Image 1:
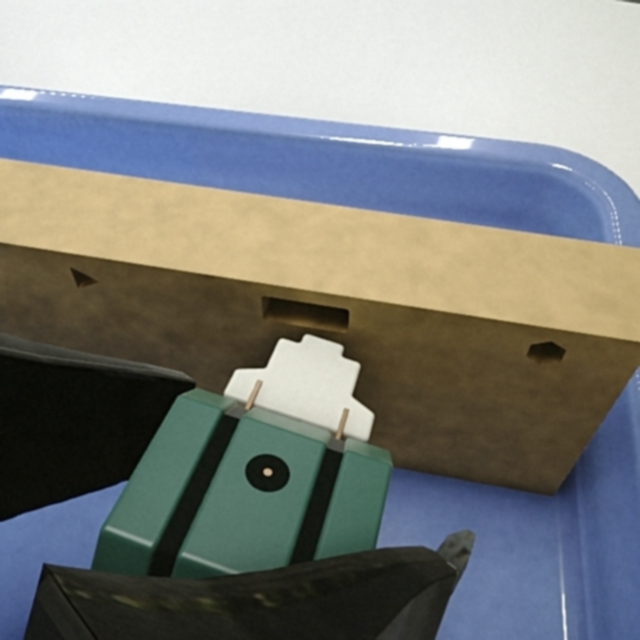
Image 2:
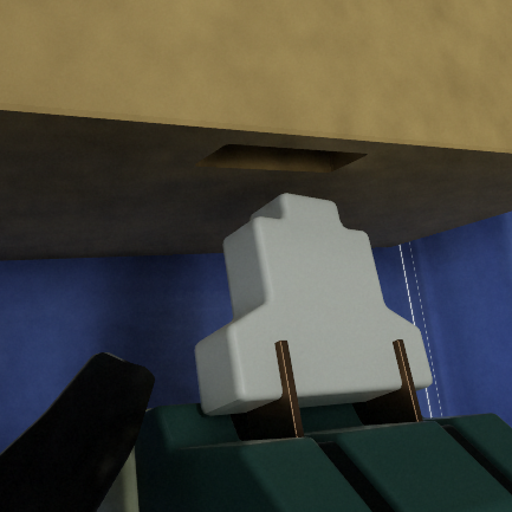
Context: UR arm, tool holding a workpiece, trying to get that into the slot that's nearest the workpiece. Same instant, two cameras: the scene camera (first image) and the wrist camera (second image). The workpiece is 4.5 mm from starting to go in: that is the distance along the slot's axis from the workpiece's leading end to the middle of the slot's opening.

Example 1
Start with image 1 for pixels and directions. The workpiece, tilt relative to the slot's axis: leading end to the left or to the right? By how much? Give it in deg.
right, 5 degrees

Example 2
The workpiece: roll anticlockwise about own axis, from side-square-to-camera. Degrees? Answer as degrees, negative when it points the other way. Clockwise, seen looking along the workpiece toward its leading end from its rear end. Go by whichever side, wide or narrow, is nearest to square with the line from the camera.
4

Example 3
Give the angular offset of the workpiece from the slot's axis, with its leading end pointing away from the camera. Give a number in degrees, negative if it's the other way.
11

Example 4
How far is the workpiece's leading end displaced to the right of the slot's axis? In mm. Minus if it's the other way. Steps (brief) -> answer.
Leading end at (321, 350), slot at (305, 314)
Gap along the axis ≈ 4.5 mm
Pushed straight in, it lands at (325, 335)
Its miss has a component of 24.9 px to the right
Scale that way ≈ 4.13 px/mm
Offset = 24.9 / 4.13 = 6.0 mm
Final answer: 6.0

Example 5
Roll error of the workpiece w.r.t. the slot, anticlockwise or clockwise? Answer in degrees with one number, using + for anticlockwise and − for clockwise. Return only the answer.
-8

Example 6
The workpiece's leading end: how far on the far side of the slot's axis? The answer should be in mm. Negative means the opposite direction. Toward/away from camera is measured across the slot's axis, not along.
6.1

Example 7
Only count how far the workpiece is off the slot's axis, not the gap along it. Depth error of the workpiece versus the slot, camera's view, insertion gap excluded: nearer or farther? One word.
farther
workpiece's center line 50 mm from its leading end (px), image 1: (256, 523)
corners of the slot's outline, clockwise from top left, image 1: (261, 295), (349, 309), (347, 333), (263, 319)
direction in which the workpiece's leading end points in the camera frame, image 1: [0.25, -0.61, 0.75]
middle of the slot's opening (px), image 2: (284, 159)
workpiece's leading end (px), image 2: (292, 207)
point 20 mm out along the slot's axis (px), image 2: (303, 318)
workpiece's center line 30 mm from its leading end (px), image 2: (336, 434)
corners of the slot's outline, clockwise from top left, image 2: (192, 166), (226, 143), (370, 153), (330, 172)
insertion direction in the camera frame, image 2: [-0.14, -0.96, 0.24]
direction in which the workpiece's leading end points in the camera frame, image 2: [-0.20, -0.88, 0.43]
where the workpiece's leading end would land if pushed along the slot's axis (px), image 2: (288, 175)

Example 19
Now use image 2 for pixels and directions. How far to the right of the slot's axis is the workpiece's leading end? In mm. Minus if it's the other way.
0.3
